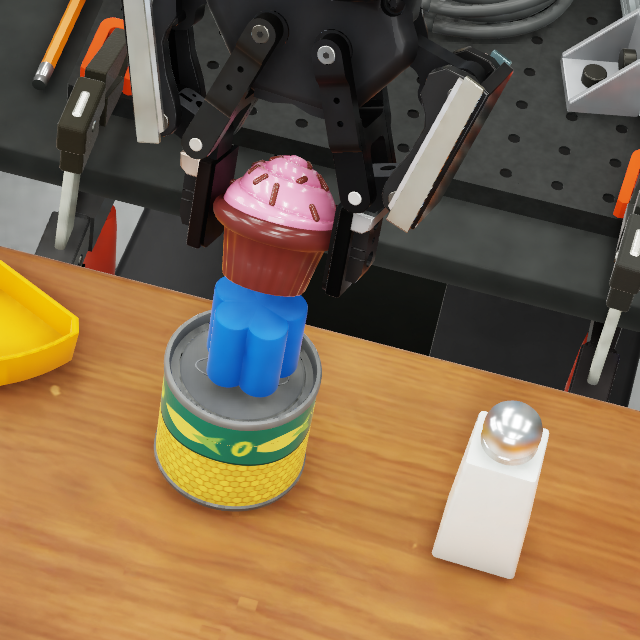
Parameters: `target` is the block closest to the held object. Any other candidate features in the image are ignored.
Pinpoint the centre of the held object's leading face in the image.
(262, 282)
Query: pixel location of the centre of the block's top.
(258, 302)
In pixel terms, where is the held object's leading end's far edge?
(262, 271)
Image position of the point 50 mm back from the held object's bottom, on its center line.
(294, 160)
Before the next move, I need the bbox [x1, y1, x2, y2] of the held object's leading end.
[221, 267, 304, 297]
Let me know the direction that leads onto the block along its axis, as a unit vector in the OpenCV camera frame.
[-0.13, 0.66, 0.74]
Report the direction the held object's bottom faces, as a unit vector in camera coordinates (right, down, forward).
[-0.25, 0.93, 0.26]
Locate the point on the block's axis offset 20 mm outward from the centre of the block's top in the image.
(264, 268)
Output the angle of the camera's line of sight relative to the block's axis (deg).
42.6°
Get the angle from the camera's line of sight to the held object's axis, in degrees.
75.2°
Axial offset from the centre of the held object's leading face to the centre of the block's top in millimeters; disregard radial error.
11.8 mm
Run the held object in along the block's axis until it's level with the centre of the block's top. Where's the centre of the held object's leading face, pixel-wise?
(259, 302)
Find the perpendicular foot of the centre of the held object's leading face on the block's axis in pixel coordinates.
(262, 282)
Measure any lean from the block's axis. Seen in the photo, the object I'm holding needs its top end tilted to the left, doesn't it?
Yes
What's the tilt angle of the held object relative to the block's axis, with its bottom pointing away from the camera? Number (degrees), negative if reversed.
-32.1
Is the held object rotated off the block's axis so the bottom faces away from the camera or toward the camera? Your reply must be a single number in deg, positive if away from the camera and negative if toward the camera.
-32.1
